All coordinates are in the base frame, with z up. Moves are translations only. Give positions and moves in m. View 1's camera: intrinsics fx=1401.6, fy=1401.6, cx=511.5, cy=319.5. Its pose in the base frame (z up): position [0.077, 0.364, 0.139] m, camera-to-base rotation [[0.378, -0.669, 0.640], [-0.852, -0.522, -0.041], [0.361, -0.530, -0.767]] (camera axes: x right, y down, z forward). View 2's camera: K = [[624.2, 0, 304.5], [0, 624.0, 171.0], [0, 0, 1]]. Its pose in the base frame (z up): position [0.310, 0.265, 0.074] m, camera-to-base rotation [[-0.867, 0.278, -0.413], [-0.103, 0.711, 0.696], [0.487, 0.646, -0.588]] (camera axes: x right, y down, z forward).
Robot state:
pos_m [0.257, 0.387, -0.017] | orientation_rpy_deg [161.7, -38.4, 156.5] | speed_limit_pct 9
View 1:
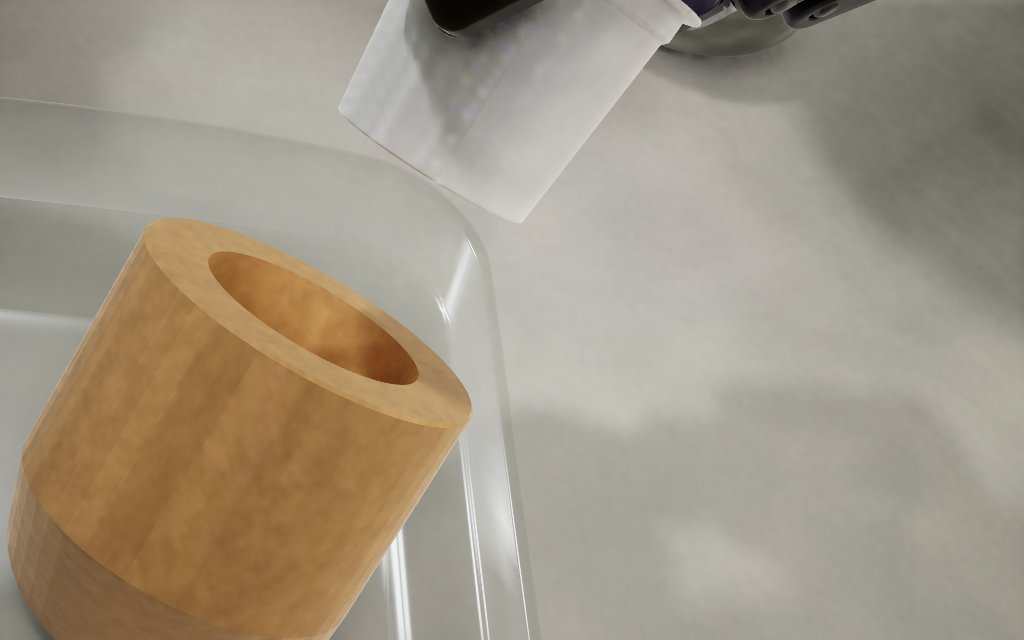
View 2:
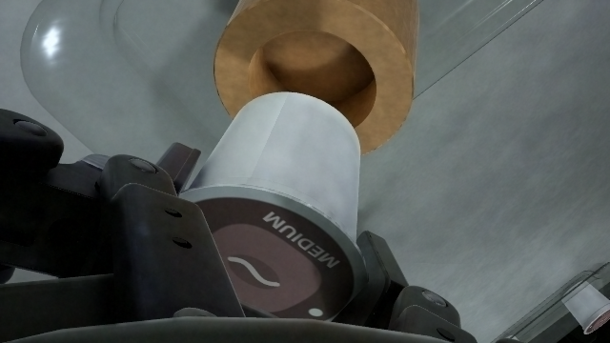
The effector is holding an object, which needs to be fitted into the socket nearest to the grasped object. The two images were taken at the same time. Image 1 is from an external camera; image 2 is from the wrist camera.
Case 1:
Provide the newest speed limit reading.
9%

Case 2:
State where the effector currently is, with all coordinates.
[0.257, 0.387, -0.017]
